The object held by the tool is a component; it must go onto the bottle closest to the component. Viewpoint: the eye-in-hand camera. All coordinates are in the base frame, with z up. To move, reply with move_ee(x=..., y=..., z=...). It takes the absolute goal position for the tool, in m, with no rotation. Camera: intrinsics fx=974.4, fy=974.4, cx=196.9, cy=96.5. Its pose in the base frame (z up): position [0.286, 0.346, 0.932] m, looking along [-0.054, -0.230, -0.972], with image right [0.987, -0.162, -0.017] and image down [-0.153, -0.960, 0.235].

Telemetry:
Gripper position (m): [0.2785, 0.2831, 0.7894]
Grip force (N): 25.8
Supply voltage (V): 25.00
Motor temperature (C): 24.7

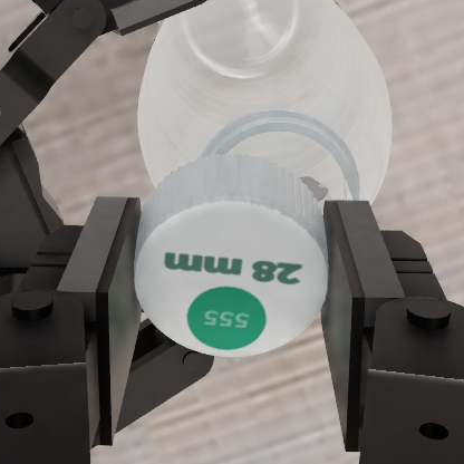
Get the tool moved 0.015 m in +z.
move_ee(x=0.2785, y=0.2831, z=0.8044)

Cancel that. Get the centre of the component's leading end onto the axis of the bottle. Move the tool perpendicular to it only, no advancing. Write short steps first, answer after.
Now at [0.2785, 0.2831, 0.7894]
Move by [0.0087, -0.0034, 0.0000]
x: 0.2785 + 0.0087 = 0.2872
y: 0.2831 - 0.0034 = 0.2797
z: 0.7894 + 0.0000 = 0.7894
Final answer: move_ee(x=0.2872, y=0.2797, z=0.7894)

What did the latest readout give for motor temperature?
24.7 C
